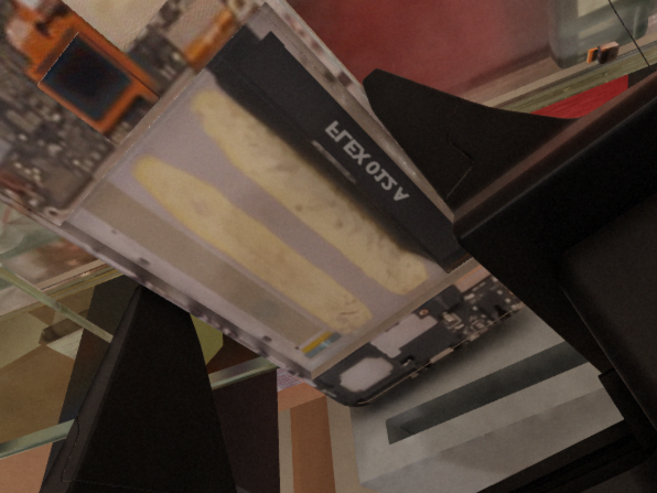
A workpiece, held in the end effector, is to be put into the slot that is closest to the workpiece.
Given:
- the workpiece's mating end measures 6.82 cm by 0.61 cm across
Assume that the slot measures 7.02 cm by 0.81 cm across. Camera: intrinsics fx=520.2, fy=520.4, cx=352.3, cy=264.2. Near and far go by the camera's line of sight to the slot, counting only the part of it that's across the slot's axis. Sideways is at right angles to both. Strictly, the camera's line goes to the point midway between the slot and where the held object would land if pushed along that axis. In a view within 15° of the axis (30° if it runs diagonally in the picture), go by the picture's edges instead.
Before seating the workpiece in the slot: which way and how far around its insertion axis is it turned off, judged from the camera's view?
counterclockwise 5°
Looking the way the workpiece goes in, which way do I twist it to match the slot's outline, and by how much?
Clockwise, 5°
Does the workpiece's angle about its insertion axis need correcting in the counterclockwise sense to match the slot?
No.
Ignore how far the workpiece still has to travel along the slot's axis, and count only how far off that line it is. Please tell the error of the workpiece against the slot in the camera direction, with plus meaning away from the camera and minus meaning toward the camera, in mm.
+14.5 mm
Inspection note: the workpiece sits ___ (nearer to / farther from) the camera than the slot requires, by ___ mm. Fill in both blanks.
Farther from, 14.5 mm
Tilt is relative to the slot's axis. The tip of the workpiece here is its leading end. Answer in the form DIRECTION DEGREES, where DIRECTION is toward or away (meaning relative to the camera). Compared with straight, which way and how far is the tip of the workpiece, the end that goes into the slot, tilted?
toward 9
